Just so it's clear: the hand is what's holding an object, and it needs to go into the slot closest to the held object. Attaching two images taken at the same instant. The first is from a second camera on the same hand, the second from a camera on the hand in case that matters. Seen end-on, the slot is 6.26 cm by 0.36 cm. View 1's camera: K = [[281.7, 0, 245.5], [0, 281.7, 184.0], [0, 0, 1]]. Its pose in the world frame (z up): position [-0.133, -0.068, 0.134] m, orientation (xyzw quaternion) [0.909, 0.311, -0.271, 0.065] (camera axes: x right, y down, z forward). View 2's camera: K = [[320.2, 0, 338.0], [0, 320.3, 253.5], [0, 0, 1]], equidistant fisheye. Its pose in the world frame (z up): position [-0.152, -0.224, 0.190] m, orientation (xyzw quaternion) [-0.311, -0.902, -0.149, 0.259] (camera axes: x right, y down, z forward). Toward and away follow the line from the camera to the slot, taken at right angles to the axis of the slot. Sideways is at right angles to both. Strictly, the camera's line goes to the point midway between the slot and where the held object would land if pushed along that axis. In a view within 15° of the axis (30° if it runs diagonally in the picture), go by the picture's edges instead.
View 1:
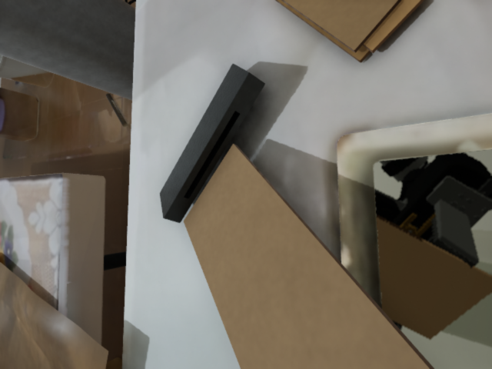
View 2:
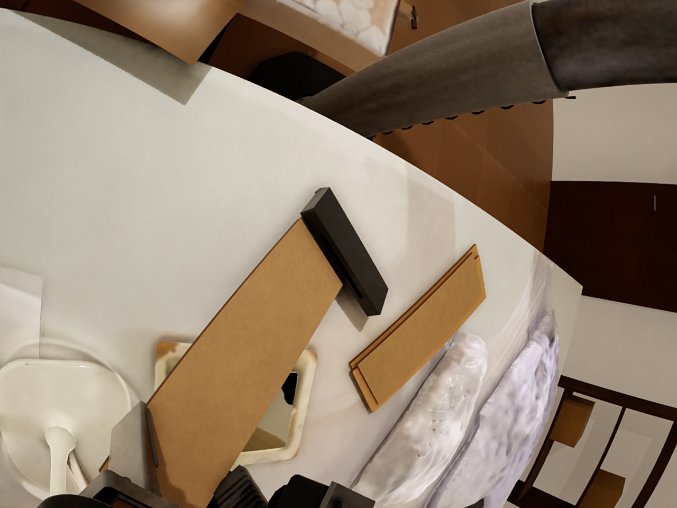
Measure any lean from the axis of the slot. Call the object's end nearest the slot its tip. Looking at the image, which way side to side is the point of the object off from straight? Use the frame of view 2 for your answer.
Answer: Right
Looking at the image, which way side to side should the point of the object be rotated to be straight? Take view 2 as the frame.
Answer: Left
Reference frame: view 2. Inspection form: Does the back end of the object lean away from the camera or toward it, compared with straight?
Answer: The back end leans 5° away from the camera.
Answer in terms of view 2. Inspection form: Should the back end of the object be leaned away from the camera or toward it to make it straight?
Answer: The back end should be leaned 5° toward the camera.
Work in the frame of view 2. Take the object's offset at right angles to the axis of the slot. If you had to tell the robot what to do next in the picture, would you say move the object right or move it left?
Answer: I'd say move it right.
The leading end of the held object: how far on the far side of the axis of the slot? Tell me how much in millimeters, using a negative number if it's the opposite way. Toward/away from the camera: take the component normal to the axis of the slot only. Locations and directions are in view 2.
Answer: -3.7
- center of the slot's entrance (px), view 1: (210, 157)
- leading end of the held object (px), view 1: (208, 184)
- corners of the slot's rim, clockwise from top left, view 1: (235, 110), (240, 113), (188, 198), (183, 197)
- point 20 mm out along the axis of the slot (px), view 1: (218, 172)
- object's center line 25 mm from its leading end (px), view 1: (222, 208)
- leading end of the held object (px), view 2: (321, 253)
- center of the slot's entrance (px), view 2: (342, 268)
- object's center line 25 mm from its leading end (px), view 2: (304, 277)
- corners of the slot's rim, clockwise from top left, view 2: (318, 234), (322, 233), (363, 297), (359, 298)
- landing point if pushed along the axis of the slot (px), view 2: (321, 252)
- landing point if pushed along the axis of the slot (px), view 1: (208, 184)
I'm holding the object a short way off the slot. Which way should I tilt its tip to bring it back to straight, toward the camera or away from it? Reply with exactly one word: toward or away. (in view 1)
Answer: away
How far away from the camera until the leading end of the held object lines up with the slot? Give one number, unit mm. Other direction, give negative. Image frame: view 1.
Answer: -16.9
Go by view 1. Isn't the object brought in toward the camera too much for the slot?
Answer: No
